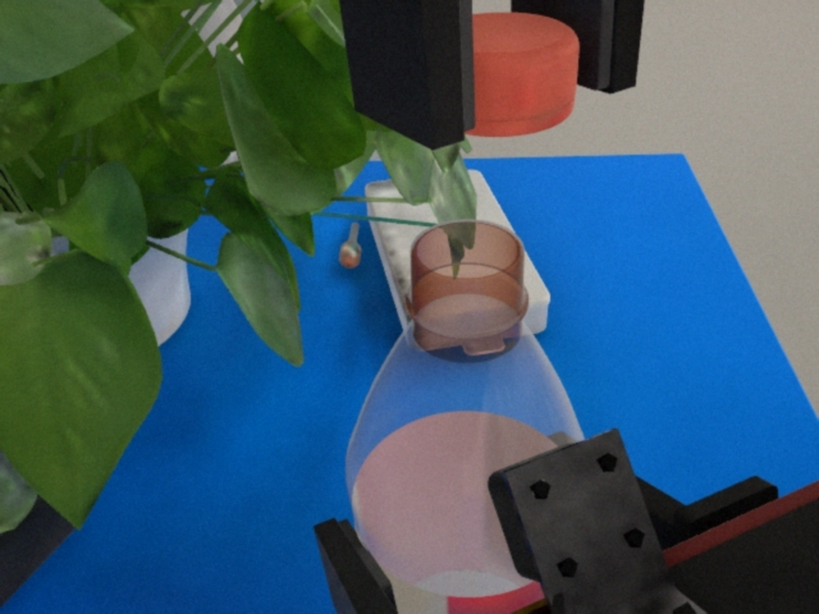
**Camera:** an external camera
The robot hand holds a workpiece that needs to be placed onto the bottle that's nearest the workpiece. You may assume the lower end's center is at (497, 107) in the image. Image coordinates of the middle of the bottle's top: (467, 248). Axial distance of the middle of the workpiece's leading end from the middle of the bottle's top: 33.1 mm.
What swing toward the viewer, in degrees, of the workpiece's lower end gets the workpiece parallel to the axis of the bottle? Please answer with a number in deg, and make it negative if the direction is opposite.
-2

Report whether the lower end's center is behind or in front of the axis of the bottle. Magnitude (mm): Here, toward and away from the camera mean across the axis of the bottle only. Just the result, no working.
behind, 1 mm

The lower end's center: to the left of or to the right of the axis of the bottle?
right

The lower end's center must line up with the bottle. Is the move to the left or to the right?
left
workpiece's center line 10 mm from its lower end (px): (498, 57)
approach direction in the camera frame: [0.03, 0.79, 0.61]
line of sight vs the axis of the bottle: 57°
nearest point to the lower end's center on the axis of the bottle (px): (468, 109)
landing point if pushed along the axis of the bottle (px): (493, 247)
